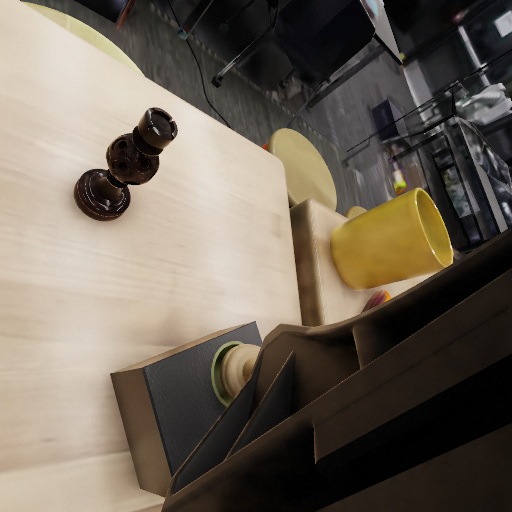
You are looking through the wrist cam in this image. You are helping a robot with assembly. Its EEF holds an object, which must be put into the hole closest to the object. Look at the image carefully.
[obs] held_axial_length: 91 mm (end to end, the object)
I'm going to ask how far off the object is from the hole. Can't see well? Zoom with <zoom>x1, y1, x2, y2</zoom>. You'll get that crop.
<zoom>190, 320, 310, 440</zoom>
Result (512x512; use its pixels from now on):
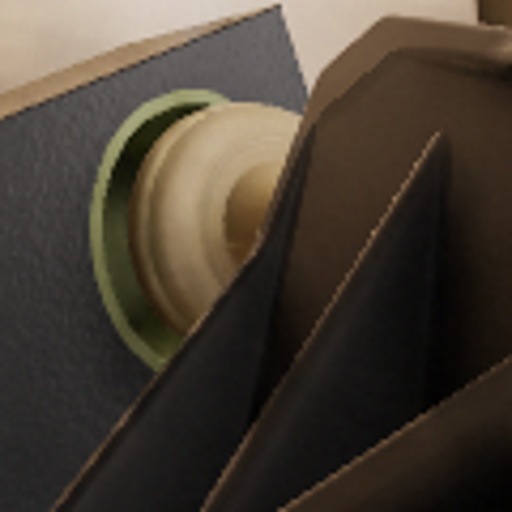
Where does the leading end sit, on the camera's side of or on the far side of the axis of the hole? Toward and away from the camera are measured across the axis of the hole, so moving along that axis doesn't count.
Far side
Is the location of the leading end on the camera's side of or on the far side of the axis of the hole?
Far side
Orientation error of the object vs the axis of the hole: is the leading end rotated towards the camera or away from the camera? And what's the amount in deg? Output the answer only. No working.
Away, 16°
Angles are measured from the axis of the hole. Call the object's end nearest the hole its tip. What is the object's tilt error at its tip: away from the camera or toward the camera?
The tip is off by 16° away from the camera.
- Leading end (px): [232, 227]
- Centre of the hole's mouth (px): [201, 231]
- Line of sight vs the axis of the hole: 40°
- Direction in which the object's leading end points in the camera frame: [-0.46, 0.32, 0.83]
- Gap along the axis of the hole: 4.4 mm
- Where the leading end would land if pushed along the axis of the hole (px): [210, 229]
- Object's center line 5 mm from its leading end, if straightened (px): [258, 224]
